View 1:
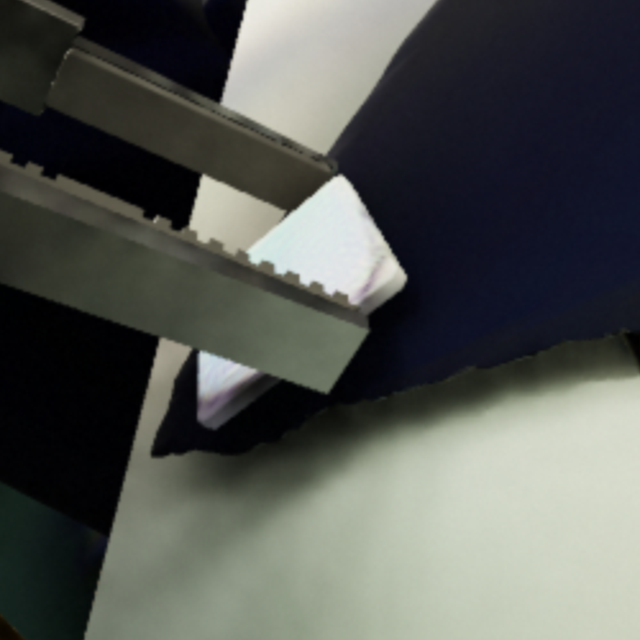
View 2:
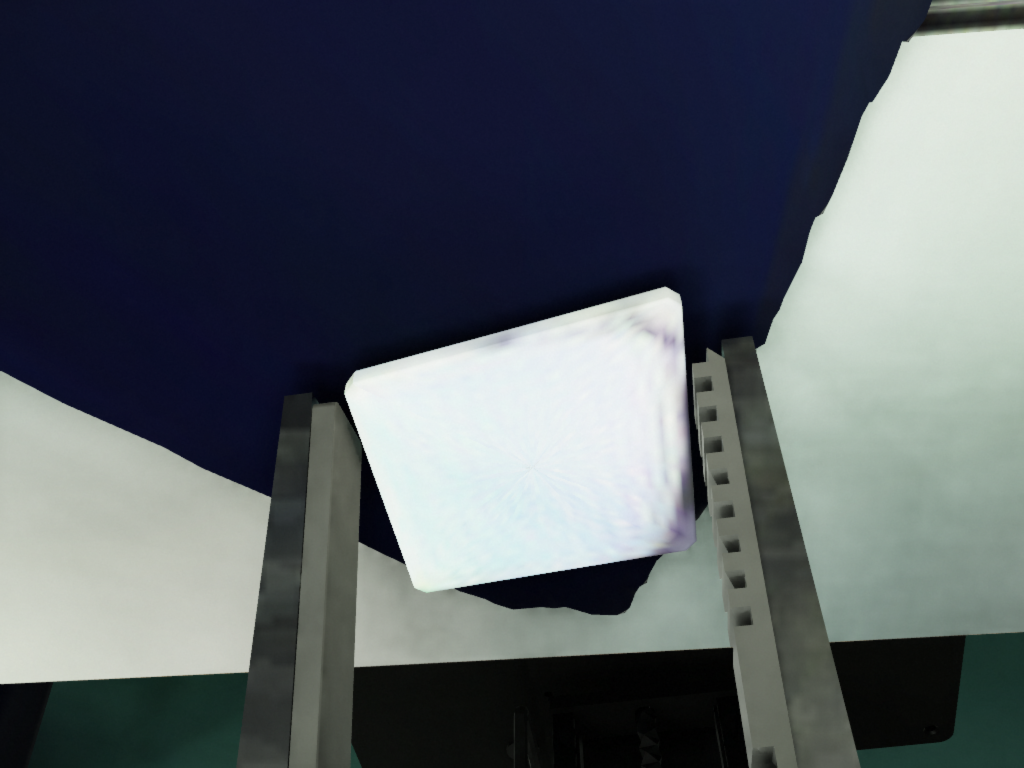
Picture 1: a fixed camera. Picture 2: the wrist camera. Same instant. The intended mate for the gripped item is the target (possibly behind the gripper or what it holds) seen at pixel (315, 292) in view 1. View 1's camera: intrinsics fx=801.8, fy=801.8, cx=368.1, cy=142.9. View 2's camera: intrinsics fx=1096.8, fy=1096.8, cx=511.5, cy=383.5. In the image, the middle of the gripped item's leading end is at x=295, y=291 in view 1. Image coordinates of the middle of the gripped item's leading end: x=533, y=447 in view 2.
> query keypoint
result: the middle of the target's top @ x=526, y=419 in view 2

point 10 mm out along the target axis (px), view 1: x=277, y=258
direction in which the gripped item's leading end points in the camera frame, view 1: [0.64, 0.66, 0.39]
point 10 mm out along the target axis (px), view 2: x=527, y=470
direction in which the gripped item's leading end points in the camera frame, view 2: [-0.01, -0.61, 0.80]
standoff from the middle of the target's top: 3.0 mm
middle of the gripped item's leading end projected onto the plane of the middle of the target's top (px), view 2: x=533, y=432
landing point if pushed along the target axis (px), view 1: x=306, y=301

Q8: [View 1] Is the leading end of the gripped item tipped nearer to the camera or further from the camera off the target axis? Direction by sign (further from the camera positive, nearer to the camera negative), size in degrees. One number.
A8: 0
